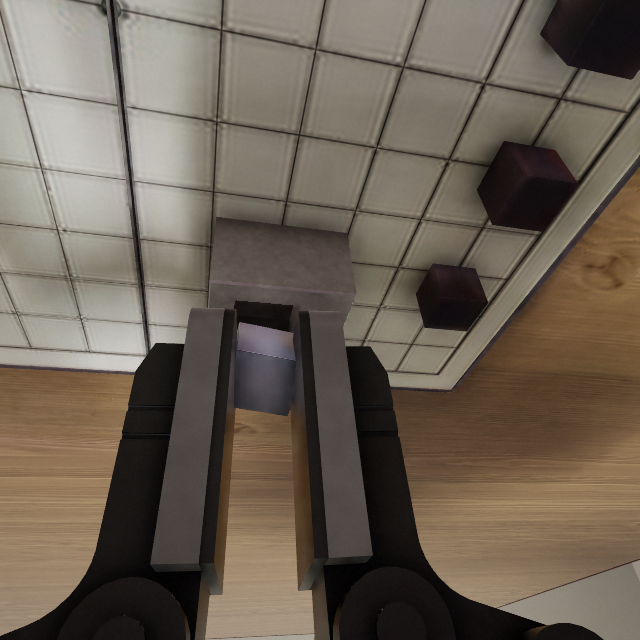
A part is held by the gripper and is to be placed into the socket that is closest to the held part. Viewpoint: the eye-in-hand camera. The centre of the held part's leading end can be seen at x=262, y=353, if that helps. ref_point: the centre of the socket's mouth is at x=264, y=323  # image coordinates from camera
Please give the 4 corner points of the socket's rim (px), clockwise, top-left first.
x=235, y=300, x=300, y=306, x=290, y=343, x=230, y=339
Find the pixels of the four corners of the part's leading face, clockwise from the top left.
x=239, y=321, x=299, y=333, x=284, y=384, x=227, y=373
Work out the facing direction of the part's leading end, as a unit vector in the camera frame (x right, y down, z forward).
[-0.11, -0.41, 0.90]
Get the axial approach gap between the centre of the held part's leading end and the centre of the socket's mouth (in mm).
7 mm
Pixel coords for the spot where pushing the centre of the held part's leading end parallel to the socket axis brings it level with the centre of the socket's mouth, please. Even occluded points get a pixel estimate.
x=263, y=323
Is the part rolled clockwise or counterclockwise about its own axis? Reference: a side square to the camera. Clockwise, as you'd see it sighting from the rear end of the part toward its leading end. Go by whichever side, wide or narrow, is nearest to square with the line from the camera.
Clockwise
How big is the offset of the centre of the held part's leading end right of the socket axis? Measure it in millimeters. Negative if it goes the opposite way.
0
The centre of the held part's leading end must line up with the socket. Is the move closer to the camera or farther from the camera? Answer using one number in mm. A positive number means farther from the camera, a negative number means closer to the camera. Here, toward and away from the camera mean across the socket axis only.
0
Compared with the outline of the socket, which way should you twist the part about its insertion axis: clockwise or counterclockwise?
Twist it counterclockwise.
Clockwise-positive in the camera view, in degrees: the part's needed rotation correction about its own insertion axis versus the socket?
-6°
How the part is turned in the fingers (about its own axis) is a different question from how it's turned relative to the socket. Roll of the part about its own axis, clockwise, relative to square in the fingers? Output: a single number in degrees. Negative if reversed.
11
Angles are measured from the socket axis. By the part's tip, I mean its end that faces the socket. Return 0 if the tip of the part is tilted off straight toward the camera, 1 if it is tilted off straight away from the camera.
1
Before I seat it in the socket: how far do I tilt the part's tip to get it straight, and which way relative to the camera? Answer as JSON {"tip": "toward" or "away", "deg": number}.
{"tip": "toward", "deg": 27}
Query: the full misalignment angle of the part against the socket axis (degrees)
27°
